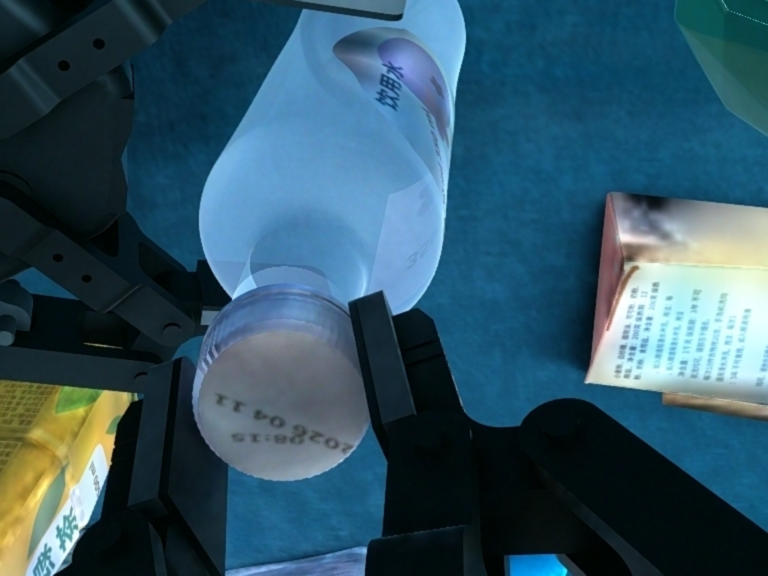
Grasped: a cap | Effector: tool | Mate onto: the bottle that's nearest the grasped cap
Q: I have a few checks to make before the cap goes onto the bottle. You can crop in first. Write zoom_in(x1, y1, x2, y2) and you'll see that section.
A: zoom_in(130, 160, 450, 480)
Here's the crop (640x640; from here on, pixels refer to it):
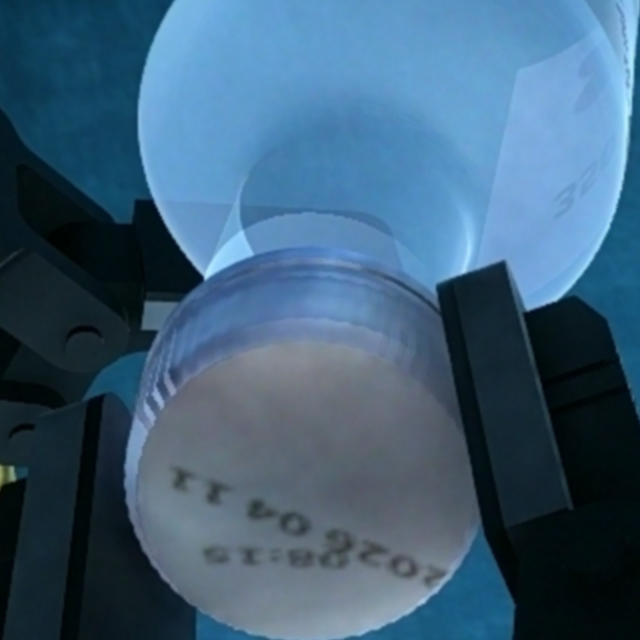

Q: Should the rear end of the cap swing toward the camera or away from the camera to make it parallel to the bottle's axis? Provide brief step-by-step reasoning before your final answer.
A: Leading end at (313, 406)
10 mm back along its center line: (309, 452)
If it were straight, that would be at (291, 472)
The difference has a component of 21.6 px toward the camera
At about 8.34 px/mm, that's 21.6 / 8.34 = 2.6 mm
Its rear end leans asin(2.6 / 10) = 15° that way, so its leading end points away from the camera
=> Away

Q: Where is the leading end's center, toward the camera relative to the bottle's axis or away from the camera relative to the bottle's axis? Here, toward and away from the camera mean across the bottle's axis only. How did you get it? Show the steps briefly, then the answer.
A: Leading end at (313, 406), bottle at (323, 320)
Gap along the axis ≈ 8.7 mm
Pushed straight on, it lands at (330, 354)
Its miss has a component of 30.0 px away from the camera
Scale that way ≈ 8.03 px/mm
Offset = 30.0 / 8.03 = 3.7 mm
=> Away

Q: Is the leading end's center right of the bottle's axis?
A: Yes

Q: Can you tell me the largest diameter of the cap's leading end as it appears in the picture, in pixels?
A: 343 px

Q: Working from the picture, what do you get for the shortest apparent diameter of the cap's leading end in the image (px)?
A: 310 px

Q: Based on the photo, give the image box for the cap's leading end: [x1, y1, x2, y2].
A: [140, 245, 483, 558]
